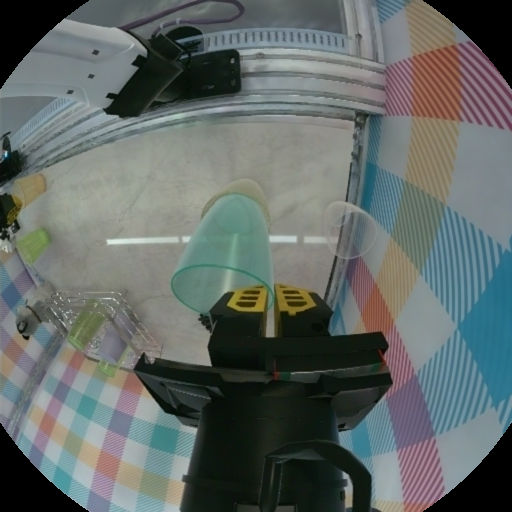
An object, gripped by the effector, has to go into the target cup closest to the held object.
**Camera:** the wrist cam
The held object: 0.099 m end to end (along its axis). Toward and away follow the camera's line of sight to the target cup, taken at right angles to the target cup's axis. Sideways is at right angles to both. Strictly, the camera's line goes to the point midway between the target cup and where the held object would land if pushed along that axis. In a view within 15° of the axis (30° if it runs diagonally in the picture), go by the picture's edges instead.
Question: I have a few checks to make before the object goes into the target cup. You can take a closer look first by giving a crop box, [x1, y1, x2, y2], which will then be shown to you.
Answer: [160, 110, 360, 310]
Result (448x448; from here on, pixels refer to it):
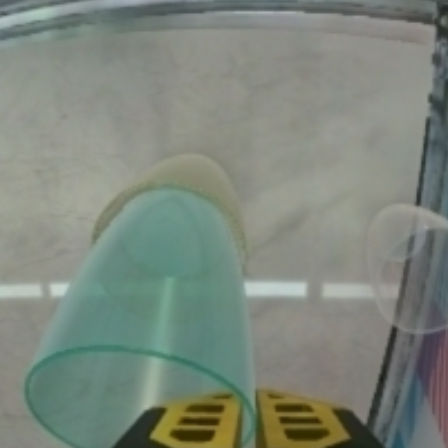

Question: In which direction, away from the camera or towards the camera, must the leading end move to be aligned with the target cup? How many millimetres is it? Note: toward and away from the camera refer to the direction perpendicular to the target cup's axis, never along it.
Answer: 18.0 mm away

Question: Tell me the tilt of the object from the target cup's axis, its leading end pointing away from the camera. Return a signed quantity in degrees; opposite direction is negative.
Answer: -14.9

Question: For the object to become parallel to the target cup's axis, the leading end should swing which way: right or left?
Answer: right

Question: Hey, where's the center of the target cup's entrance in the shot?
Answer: (167, 258)

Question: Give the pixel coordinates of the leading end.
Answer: (173, 233)

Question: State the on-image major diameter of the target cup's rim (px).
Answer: 151

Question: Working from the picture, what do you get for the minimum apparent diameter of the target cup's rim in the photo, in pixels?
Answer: 135

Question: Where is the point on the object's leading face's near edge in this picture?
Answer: (191, 188)

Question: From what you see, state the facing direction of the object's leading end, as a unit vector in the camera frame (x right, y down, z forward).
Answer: [0.06, -0.76, 0.65]

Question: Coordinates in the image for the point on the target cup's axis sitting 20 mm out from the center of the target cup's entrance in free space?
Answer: (160, 276)

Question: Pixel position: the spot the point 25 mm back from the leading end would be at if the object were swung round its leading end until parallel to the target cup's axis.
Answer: (165, 255)

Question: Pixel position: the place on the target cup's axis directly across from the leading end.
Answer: (164, 266)

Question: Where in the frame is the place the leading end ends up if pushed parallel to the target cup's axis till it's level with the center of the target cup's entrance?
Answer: (176, 226)
